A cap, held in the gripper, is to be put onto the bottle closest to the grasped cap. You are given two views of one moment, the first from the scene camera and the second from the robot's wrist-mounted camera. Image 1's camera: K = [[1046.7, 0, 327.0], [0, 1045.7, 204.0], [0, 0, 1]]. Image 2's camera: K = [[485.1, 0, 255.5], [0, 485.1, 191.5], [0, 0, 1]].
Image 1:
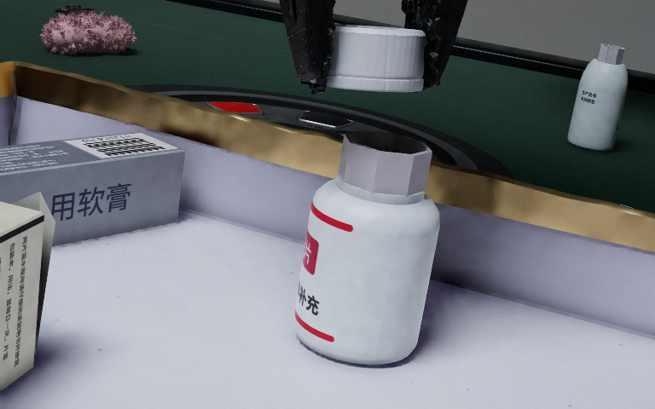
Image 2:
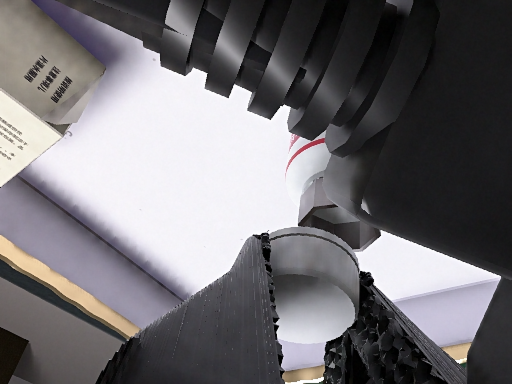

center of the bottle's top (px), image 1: [387, 142]
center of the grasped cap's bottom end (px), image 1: [366, 86]
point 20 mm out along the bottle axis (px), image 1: [400, 70]
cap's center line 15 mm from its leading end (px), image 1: [370, 28]
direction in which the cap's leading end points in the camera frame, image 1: [-0.06, 0.98, 0.19]
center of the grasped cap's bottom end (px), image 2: [303, 265]
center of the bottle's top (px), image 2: [338, 230]
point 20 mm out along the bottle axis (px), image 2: [336, 288]
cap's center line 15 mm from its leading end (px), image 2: [299, 310]
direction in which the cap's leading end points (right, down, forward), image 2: [0.15, -0.62, 0.77]
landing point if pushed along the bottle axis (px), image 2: [307, 223]
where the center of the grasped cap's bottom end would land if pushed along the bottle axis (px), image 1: [356, 141]

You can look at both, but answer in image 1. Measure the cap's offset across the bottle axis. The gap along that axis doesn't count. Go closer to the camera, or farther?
Farther.

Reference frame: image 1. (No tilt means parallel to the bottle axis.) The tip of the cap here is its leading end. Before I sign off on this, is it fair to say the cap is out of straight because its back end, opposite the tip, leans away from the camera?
Yes

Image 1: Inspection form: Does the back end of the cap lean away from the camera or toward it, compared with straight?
The back end leans 6.1° away from the camera.

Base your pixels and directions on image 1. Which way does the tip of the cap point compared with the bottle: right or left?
Right

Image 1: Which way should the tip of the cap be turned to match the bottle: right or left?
Left
